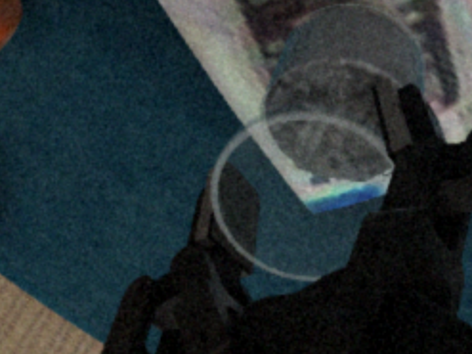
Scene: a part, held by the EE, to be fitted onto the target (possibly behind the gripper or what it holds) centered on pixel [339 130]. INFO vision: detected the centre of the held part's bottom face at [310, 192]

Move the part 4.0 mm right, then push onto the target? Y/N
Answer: No. Tilt the part's back end 17° to the far side, pivoting on its leading end. Then make that move, and push it straight on.
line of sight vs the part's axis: 31°
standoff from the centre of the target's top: 31.7 mm
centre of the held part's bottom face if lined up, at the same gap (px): [323, 196]
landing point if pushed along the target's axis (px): [328, 127]
